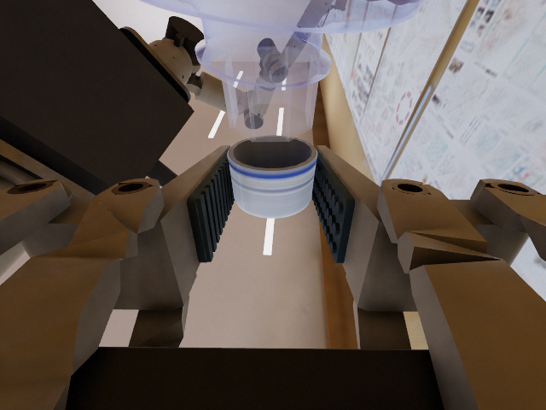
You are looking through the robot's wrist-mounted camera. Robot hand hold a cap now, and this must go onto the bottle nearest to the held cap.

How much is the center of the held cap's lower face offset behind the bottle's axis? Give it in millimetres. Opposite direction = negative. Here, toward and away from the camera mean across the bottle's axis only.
-0.2
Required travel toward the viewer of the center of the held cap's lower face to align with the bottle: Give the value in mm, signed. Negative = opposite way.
-0.2
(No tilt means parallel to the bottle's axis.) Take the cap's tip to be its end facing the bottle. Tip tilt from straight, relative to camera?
12° away from the camera.
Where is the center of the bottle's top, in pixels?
(271, 119)
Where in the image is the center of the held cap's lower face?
(272, 150)
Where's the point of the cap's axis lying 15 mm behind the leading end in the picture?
(272, 184)
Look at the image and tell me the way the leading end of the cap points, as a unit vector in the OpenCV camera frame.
[-0.01, -0.80, -0.60]
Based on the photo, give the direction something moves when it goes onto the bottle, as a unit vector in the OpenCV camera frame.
[-0.01, -0.65, -0.76]
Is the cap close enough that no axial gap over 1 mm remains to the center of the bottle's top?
No
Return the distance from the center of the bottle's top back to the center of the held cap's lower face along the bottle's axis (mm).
12.0
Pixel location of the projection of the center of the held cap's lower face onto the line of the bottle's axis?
(272, 149)
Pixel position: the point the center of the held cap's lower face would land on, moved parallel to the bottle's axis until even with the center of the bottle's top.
(271, 120)
